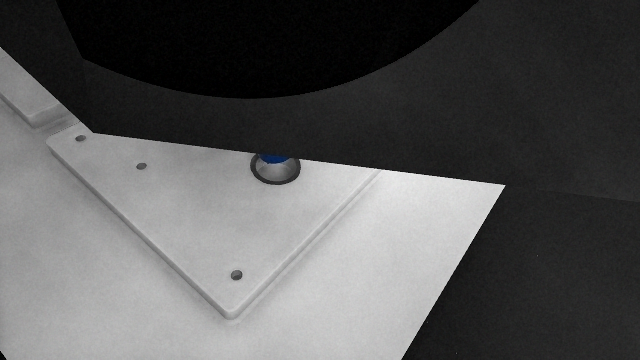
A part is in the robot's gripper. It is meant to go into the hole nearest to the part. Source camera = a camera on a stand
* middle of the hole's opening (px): [276, 165]
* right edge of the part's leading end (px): [295, 148]
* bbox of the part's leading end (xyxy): [258, 136, 295, 164]
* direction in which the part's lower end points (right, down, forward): [0.10, 0.61, 0.79]
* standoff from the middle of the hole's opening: 4.2 mm
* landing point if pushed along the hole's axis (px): [276, 156]

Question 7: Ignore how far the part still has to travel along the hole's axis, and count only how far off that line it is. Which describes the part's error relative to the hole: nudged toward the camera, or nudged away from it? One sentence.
It's nudged away from the camera.

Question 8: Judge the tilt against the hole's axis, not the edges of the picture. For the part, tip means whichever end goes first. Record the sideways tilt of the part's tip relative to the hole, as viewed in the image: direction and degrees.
Right, 13°
